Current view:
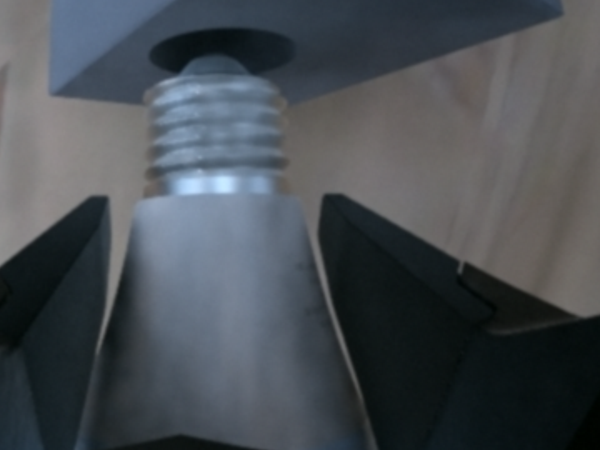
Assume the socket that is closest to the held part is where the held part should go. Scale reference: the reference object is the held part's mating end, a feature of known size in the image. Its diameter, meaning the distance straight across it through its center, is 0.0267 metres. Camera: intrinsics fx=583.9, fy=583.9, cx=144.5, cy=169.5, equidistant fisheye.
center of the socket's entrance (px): (223, 55)
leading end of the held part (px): (213, 57)
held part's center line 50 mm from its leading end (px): (219, 329)
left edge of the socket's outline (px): (149, 59)
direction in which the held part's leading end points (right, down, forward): [-0.01, -0.99, 0.16]
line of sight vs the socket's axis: 71°
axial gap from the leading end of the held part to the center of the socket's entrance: 0 mm
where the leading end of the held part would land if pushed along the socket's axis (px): (213, 56)
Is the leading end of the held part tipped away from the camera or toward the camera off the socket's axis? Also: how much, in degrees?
away, 1°
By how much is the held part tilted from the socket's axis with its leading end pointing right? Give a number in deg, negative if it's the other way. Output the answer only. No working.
0
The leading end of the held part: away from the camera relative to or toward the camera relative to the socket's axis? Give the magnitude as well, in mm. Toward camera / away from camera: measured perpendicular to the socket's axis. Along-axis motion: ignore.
away, 1 mm
